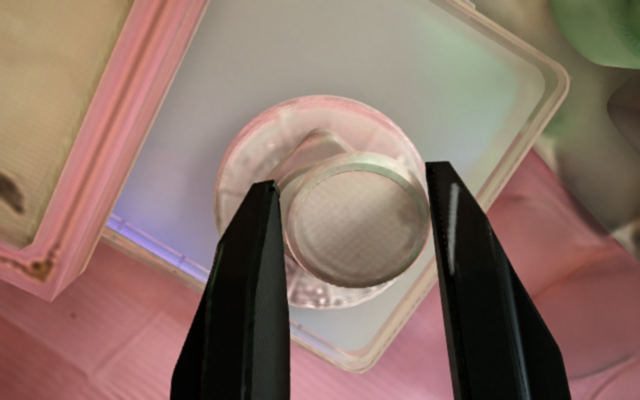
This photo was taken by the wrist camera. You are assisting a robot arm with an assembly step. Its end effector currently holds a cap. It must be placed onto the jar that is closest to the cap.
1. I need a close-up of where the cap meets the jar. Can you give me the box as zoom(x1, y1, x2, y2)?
zoom(210, 90, 520, 400)
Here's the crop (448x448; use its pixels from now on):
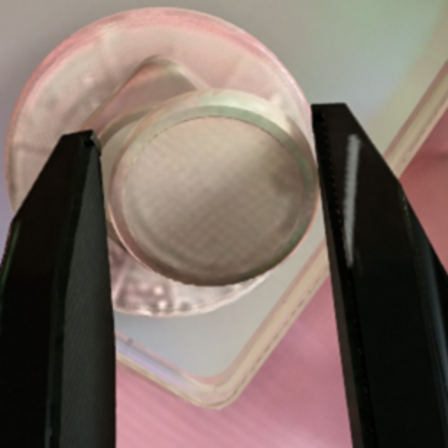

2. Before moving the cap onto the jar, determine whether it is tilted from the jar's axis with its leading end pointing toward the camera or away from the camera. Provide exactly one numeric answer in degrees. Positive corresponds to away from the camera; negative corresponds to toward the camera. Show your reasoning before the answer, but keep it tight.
Leading end at (213, 183)
10 mm back along its center line: (211, 209)
If it were straight, that would be at (217, 205)
The difference has a component of 4.3 px away from the camera
At about 6.68 px/mm, that's 4.3 / 6.68 = 0.6 mm
Its rear end leans asin(0.6 / 10) = 3° that way, so its leading end points toward the camera
Final answer: -3

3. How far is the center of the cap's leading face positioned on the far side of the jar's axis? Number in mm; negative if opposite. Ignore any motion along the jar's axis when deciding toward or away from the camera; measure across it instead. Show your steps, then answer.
Leading end at (213, 183), jar at (162, 179)
Gap along the axis ≈ 8.7 mm
Pushed straight on, it lands at (211, 167)
Its miss has a component of 9.1 px toward the camera
Scale that way ≈ 5.82 px/mm
Offset = 9.1 / 5.82 = 1.6 mm
Final answer: -1.6

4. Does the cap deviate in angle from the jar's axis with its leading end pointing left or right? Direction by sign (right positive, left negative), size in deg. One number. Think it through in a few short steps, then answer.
Leading end at (213, 183)
10 mm back along its center line: (211, 209)
If it were straight, that would be at (217, 205)
The difference has a component of 6.6 px left
At about 7.1 px/mm, that's 6.6 / 7.1 = 0.9 mm
Its rear end leans asin(0.9 / 10) = 5° that way, so its leading end points right
Final answer: 5

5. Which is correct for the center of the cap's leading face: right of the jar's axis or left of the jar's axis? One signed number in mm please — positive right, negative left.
8.1

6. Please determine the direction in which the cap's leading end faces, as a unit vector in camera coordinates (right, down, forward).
[0.10, -0.34, 0.93]
